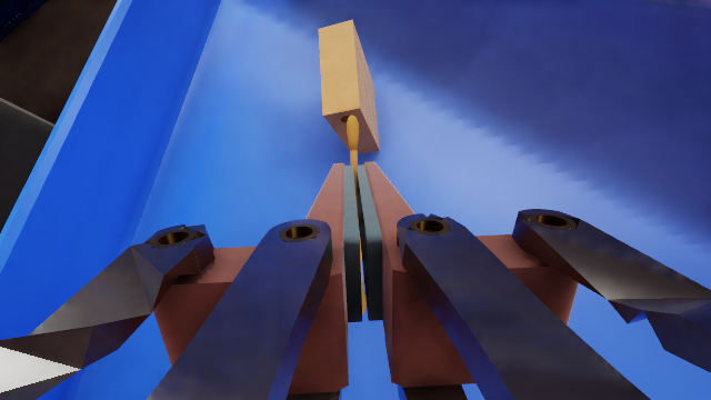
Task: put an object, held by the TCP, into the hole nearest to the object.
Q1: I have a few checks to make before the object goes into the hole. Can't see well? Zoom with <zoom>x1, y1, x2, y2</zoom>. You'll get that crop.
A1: <zoom>260, 60, 410, 210</zoom>
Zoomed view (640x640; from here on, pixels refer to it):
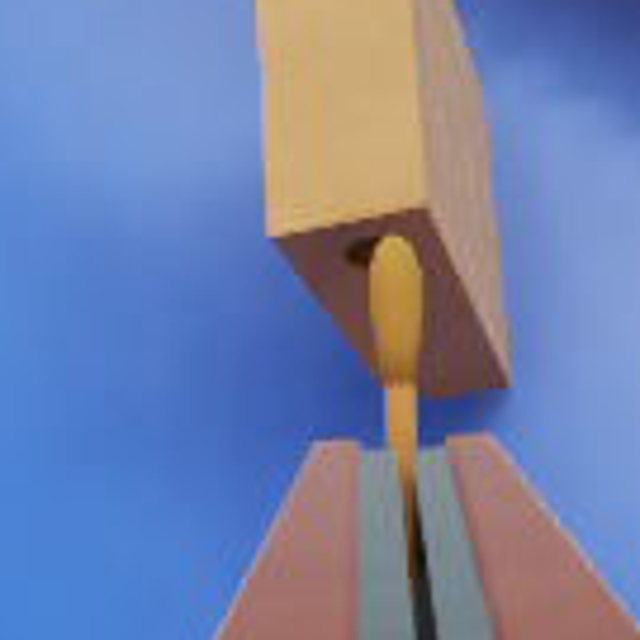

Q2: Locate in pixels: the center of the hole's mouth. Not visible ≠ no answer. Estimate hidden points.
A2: [376, 252]

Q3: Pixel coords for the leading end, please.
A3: [393, 236]

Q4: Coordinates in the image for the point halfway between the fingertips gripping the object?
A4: [407, 560]

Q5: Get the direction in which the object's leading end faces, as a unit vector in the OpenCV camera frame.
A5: [-0.04, -1.00, -0.04]

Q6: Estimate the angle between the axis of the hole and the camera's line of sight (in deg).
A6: 61

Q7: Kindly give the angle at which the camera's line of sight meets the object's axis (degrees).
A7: 76

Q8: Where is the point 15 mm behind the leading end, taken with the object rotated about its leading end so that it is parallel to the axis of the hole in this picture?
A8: [405, 392]

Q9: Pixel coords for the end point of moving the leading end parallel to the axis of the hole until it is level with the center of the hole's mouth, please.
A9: [390, 204]

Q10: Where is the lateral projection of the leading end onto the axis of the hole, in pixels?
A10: [378, 283]

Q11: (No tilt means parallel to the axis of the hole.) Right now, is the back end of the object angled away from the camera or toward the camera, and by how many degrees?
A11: Away from the camera, 15 degrees

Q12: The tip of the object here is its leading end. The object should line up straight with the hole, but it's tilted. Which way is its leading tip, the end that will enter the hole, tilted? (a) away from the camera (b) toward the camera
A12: b

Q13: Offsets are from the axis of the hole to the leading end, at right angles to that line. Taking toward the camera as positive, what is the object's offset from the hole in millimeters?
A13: 9 mm

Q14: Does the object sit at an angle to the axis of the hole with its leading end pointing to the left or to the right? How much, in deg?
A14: 2° right

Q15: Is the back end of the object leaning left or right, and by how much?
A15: Left, 2°
